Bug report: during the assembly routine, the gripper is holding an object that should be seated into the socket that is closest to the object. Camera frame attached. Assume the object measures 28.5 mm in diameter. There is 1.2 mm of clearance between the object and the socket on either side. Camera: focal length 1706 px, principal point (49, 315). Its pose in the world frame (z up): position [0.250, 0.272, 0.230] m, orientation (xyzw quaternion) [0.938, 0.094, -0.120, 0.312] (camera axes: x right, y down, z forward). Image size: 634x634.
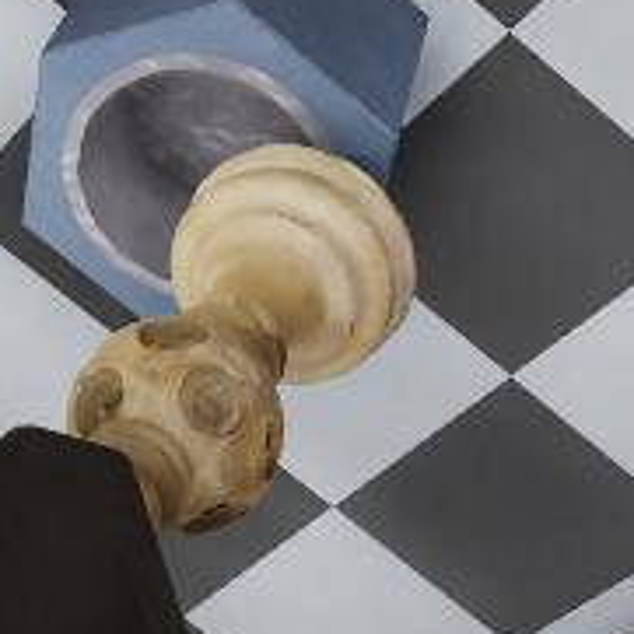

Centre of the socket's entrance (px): (199, 184)
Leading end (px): (299, 255)
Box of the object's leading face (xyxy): [187, 140, 418, 362]
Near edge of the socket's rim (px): (235, 77)
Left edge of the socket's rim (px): (79, 141)
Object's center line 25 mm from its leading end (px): (227, 347)
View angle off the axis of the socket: 33 deg
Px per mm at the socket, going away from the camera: 6.9
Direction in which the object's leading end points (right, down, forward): [0.43, -0.42, 0.80]
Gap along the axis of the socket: 7 mm
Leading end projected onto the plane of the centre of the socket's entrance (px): (309, 226)
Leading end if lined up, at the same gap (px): (187, 212)
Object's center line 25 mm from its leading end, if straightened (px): (260, 380)
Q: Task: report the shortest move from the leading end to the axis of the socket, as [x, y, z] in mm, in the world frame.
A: [-14.2, 2.1, 0.0]
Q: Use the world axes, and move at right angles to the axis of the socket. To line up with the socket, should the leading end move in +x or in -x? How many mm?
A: 14 mm -x
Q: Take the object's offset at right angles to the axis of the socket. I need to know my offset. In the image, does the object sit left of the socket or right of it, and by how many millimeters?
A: Right of it, 14 mm
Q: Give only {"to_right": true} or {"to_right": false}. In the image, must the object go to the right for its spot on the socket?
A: {"to_right": false}
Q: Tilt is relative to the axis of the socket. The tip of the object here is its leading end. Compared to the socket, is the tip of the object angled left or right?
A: Right.
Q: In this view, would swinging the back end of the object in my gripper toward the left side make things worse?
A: Yes
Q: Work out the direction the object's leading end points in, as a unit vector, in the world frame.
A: [0.17, -0.11, -0.98]
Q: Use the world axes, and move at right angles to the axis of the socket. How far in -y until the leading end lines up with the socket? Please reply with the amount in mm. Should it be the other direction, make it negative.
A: -2
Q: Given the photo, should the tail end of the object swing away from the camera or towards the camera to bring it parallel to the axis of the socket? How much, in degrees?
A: 5 deg away
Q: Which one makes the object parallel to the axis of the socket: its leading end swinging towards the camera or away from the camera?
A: Towards
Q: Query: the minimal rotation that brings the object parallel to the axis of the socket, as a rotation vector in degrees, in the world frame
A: [6, 10, 0]
